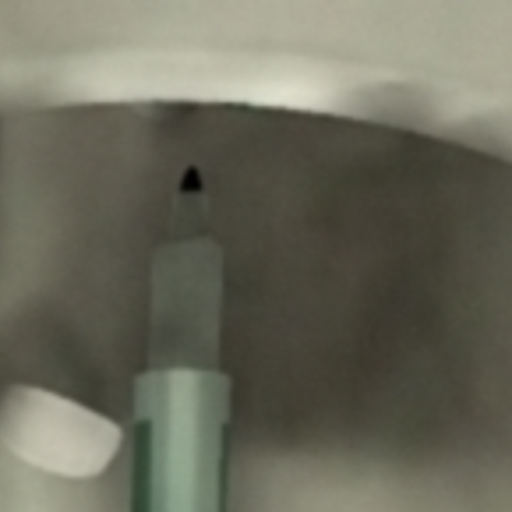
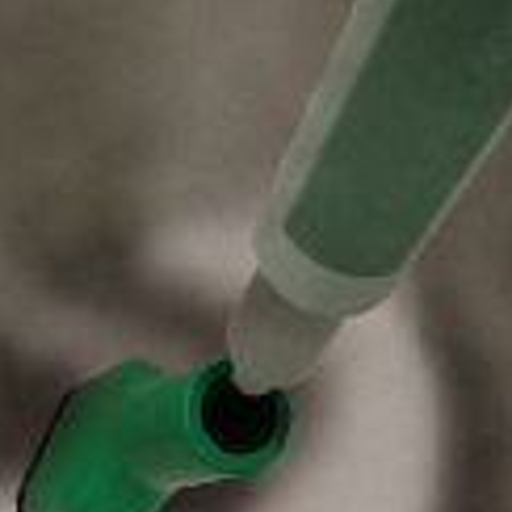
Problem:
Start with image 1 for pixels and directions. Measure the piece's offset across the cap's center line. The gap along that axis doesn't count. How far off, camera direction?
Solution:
2.9 mm too close to the camera.
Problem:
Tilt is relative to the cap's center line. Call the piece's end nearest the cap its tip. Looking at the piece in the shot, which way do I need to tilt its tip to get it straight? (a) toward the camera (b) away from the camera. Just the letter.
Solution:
a
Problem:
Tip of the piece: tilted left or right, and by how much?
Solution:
Left by 13°
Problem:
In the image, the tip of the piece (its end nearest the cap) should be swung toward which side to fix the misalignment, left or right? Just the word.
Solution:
right
